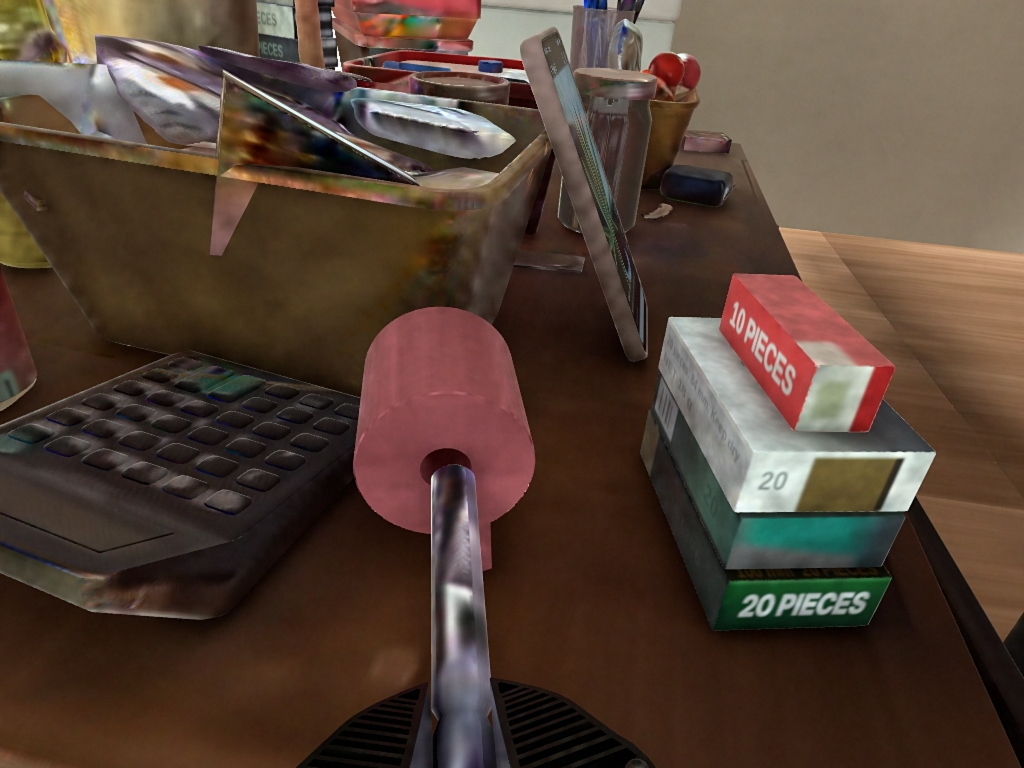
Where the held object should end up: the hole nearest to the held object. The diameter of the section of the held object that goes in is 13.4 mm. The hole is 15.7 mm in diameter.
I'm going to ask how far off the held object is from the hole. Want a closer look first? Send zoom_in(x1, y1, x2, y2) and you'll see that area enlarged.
zoom_in(350, 410, 580, 640)
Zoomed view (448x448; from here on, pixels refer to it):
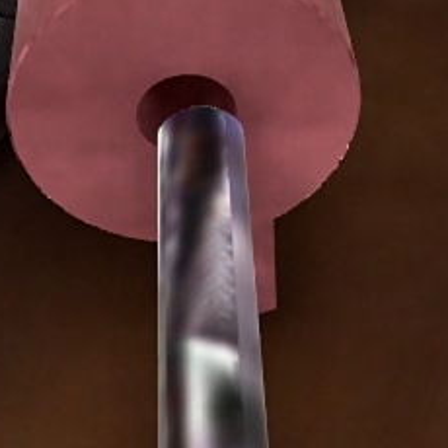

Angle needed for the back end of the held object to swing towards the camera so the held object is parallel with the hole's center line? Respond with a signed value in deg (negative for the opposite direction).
12

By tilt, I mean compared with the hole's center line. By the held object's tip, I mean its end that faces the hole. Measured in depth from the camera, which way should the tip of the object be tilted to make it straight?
Away from the camera

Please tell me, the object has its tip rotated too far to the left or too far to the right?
Too far to the right.

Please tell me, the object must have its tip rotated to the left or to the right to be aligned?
To the left.

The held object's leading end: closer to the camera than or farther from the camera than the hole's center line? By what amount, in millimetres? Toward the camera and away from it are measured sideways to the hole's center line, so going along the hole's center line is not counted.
1.8 mm closer

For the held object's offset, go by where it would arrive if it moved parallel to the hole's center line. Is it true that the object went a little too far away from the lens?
No
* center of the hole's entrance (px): (186, 114)
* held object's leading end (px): (200, 122)
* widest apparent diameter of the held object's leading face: 72 px
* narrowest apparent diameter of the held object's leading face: 45 px
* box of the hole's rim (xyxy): [136, 74, 236, 152]
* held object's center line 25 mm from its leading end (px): (206, 262)
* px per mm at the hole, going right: 6.4
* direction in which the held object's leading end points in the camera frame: [-0.09, -0.69, 0.71]
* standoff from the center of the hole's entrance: 4.4 mm
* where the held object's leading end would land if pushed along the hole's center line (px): (198, 104)
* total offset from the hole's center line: 2.7 mm
